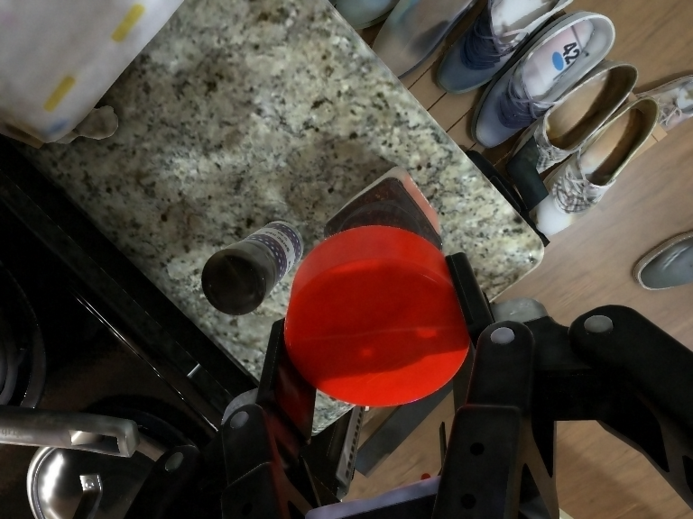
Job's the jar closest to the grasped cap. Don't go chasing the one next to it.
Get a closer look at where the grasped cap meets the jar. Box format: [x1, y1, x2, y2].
[250, 90, 600, 440]
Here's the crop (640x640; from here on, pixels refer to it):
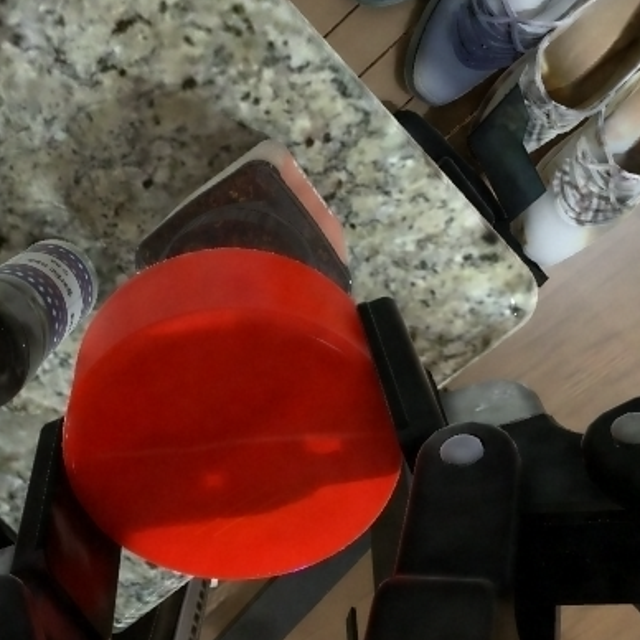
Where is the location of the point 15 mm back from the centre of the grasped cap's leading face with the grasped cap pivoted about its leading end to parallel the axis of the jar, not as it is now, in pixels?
(218, 415)
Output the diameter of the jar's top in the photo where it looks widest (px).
171
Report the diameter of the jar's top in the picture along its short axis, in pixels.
163
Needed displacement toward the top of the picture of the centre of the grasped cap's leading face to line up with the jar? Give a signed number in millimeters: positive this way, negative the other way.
-11.4
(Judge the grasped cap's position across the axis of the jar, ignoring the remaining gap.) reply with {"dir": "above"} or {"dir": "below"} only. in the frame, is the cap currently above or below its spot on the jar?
{"dir": "above"}
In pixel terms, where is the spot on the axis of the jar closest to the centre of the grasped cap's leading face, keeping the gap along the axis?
(183, 437)
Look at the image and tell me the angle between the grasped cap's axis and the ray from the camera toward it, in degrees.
34.4
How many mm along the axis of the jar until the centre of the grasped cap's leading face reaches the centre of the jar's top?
94.8 mm
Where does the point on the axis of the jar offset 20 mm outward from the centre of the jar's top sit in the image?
(224, 323)
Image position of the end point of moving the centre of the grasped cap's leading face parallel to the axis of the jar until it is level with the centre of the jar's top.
(259, 267)
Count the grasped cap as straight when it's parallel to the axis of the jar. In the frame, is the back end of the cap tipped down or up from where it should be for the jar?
down
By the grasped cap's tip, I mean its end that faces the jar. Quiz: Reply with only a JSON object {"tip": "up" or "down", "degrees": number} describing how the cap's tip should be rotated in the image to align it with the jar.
{"tip": "down", "degrees": 13.5}
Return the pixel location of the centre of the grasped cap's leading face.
(227, 383)
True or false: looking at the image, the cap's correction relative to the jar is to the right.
False
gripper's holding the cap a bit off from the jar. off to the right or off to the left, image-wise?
to the right
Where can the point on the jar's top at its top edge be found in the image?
(232, 219)
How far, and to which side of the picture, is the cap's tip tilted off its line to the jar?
6.9° to the left
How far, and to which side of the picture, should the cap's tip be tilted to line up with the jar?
6.9° to the right
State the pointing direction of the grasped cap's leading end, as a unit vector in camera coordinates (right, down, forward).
[0.03, -0.49, 0.87]
